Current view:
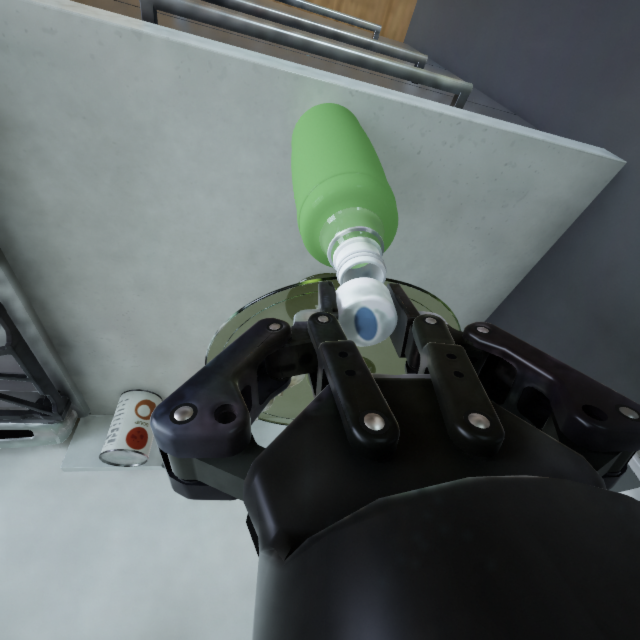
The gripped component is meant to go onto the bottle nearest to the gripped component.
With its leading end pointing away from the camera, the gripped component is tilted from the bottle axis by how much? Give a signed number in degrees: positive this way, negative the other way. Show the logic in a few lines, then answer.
Leading end at (360, 303)
10 mm back along its center line: (363, 315)
If it were straight, that would be at (364, 317)
The difference has a component of 2.4 px closer to the camera
At about 1.37 px/mm, that's 2.4 / 1.37 = 1.8 mm
Its rear end leans asin(1.8 / 10) = 10° that way, so its leading end points farther from the camera
So: 10

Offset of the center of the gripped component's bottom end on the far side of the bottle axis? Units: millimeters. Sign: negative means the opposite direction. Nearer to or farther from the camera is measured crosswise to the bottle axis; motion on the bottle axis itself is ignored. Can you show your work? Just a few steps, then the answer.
Leading end at (360, 303), bottle at (363, 279)
Gap along the axis ≈ 19.4 mm
Pushed straight on, it lands at (354, 277)
Its miss has a component of 4.0 px closer to the camera
Scale that way ≈ 1.37 px/mm
Offset = 4.0 / 1.37 = 2.9 mm
So: -2.9

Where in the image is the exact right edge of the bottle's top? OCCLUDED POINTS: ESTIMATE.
(386, 273)

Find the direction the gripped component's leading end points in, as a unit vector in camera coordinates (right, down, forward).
[-0.04, -0.62, 0.78]
